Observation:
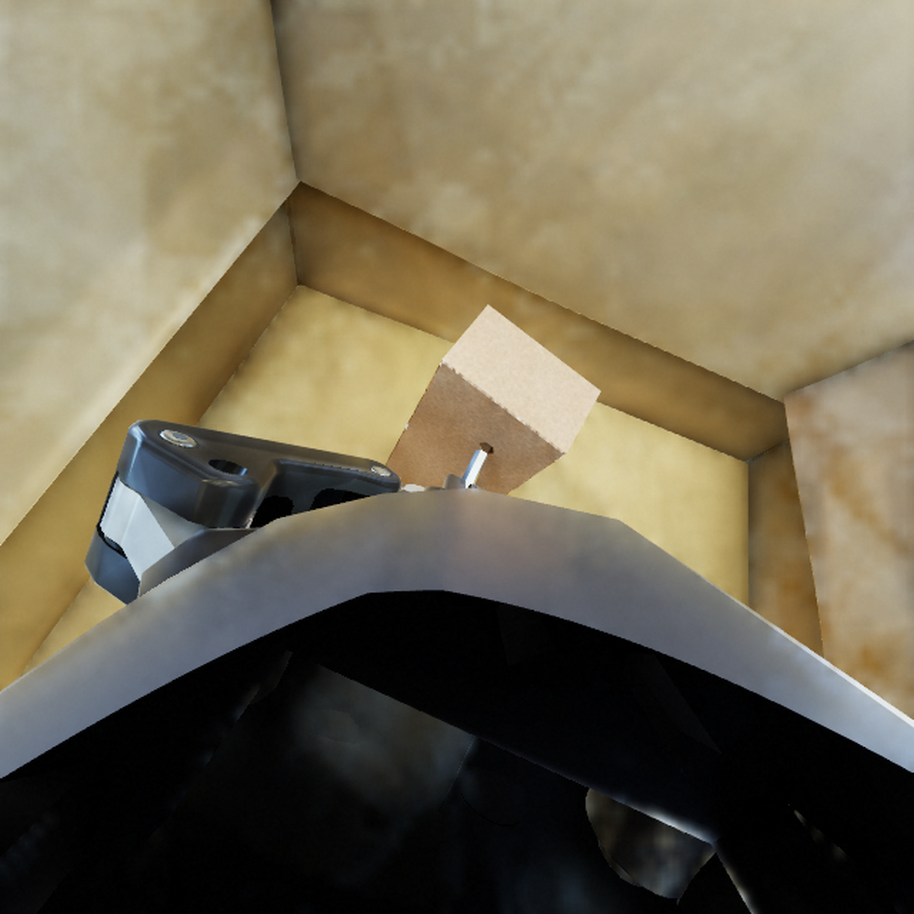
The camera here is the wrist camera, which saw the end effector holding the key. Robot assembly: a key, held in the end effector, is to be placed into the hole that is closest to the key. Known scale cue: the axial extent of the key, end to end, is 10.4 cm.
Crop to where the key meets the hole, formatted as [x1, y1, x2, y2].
[390, 390, 540, 540]
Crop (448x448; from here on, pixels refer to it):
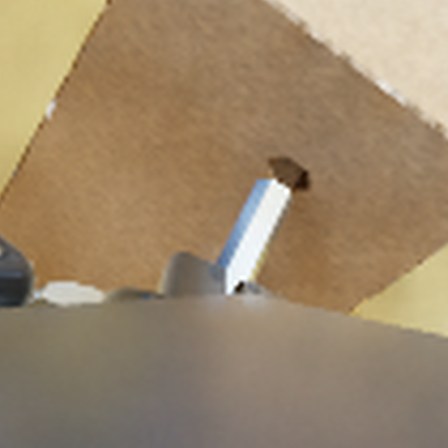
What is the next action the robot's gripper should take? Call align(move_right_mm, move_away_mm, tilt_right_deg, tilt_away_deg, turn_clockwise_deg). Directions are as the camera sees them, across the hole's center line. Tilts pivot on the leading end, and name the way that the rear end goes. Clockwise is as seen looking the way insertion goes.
align(0.2, 1.6, -7, -8, 0)
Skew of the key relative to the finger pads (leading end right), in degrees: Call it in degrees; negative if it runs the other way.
3
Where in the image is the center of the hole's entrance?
[288, 173]
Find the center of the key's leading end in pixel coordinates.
[276, 188]
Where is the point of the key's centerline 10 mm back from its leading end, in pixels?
[243, 254]
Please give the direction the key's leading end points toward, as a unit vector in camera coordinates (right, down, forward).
[0.43, -0.84, 0.35]
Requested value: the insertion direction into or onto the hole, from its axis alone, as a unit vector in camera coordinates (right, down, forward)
[0.51, -0.72, 0.48]
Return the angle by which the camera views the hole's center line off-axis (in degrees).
59°
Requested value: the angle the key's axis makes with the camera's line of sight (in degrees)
68°
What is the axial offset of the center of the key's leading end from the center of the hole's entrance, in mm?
4 mm
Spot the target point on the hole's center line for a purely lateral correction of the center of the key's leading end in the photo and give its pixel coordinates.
[274, 194]
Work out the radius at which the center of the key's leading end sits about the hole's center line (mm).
2 mm
